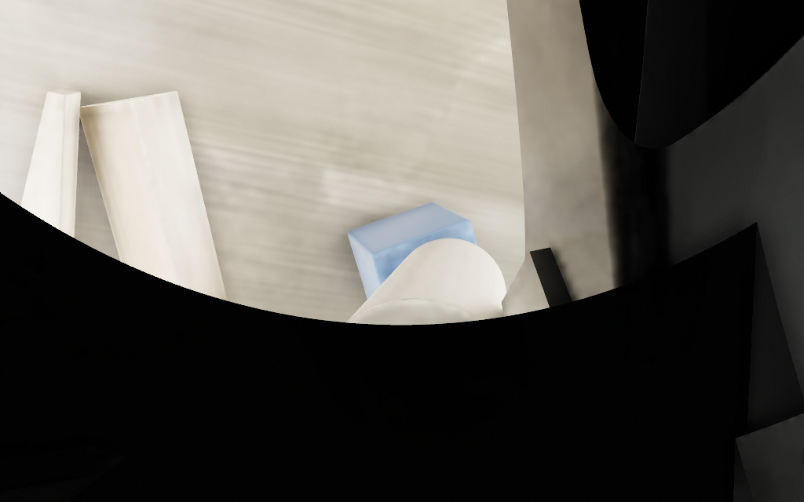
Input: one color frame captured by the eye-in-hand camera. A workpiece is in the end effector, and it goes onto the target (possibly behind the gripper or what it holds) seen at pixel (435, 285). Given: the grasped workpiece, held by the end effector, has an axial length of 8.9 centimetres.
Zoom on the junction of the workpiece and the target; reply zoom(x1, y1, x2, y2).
zoom(320, 120, 650, 450)
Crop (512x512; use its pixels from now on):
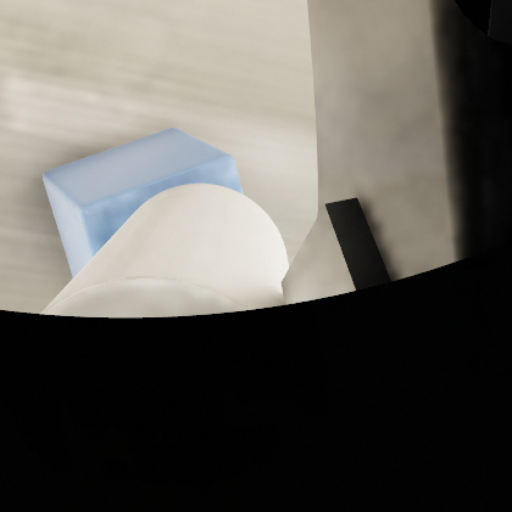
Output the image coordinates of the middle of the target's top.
(179, 256)
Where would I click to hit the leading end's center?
(200, 269)
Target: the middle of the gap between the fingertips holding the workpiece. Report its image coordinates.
(159, 344)
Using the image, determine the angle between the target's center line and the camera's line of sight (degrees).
26
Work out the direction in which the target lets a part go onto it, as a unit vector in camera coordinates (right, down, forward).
[-0.30, -0.23, 0.92]
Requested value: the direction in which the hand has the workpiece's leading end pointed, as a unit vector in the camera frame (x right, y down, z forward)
[0.12, -0.11, 0.99]
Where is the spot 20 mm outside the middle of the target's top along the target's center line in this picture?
(222, 290)
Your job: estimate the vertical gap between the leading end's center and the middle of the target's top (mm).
10
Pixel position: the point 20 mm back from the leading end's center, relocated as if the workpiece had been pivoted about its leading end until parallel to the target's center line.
(248, 308)
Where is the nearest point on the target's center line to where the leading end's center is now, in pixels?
(199, 272)
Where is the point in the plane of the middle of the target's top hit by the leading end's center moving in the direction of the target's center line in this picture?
(179, 253)
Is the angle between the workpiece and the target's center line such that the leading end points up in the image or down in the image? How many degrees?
8° down
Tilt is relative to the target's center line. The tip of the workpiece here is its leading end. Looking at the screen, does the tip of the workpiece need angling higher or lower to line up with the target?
Higher
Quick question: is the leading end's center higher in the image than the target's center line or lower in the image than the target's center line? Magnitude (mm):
0 mm
